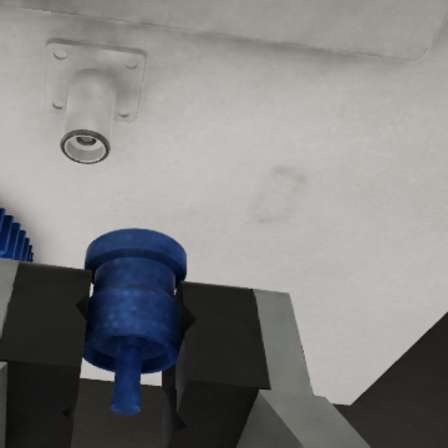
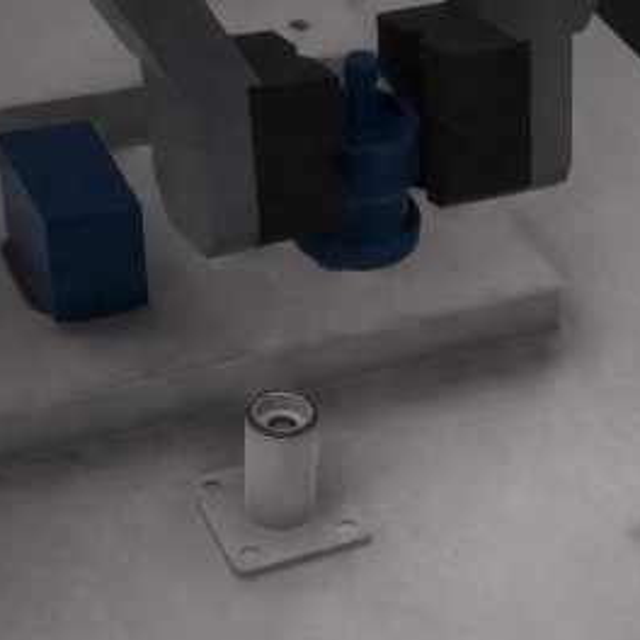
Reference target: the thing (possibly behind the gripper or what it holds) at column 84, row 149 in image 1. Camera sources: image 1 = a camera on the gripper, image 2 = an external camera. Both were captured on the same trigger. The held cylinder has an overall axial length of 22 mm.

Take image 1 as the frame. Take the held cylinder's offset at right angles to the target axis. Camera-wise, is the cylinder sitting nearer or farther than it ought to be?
nearer
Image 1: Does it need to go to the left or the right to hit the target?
left
